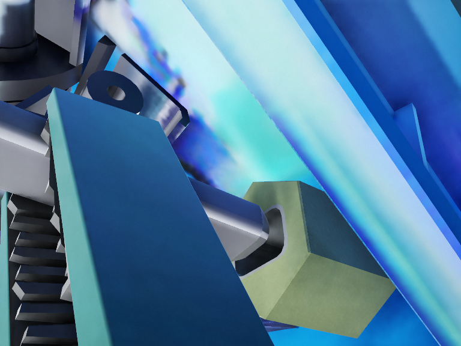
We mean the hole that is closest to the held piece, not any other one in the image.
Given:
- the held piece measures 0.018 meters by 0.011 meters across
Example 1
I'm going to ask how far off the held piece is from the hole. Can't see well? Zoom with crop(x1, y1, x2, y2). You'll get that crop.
crop(180, 150, 320, 290)
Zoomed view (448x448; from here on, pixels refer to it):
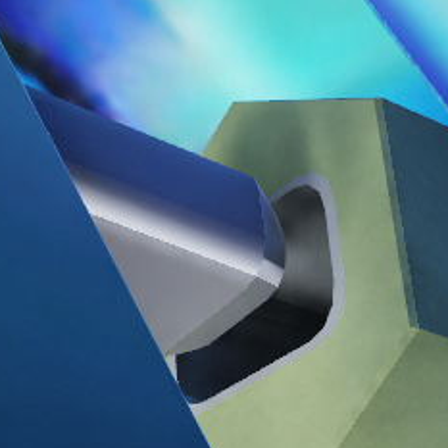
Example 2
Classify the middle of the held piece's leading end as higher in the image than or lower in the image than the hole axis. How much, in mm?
0.7 mm higher
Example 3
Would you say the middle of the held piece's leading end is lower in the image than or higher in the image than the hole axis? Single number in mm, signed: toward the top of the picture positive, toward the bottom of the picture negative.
0.7
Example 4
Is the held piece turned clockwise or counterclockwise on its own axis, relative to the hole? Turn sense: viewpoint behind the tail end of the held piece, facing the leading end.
counterclockwise
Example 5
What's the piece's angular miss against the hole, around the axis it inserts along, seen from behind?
5 degrees counterclockwise
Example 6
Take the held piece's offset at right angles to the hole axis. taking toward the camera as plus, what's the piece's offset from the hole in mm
+1.7 mm
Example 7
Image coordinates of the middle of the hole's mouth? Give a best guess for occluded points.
(247, 295)
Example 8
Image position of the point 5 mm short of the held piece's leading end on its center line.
(186, 265)
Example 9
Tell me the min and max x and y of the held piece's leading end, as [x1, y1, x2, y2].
[179, 207, 292, 356]
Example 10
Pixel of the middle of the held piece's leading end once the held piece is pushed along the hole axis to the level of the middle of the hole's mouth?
(260, 291)
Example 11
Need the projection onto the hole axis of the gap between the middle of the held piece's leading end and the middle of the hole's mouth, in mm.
3.1
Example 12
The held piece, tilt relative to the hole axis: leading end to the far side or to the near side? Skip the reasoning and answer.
near side
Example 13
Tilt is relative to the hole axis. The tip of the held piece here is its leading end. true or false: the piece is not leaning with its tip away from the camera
true
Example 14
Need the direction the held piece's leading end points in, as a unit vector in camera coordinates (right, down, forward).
[0.82, 0.36, 0.45]
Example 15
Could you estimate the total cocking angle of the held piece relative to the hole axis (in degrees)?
3
